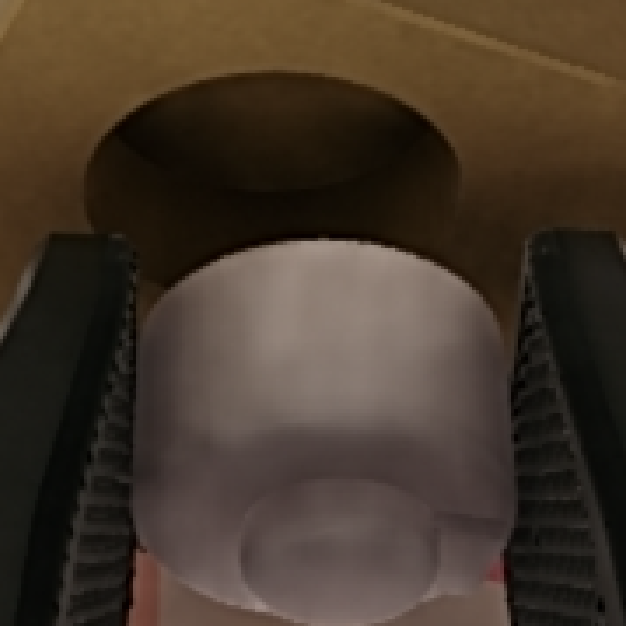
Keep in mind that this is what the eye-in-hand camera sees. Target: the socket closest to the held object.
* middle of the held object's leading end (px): (319, 343)
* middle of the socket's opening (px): (272, 196)
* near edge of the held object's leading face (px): (318, 231)
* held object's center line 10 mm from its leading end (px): (322, 467)
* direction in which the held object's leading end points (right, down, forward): [0.02, -0.73, 0.69]
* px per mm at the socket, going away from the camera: 8.8
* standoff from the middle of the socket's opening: 9.5 mm
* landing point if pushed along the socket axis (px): (316, 234)
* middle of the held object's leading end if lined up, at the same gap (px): (274, 306)
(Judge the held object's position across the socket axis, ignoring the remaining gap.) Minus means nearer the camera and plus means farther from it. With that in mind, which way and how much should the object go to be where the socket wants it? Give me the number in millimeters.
-4.4 mm
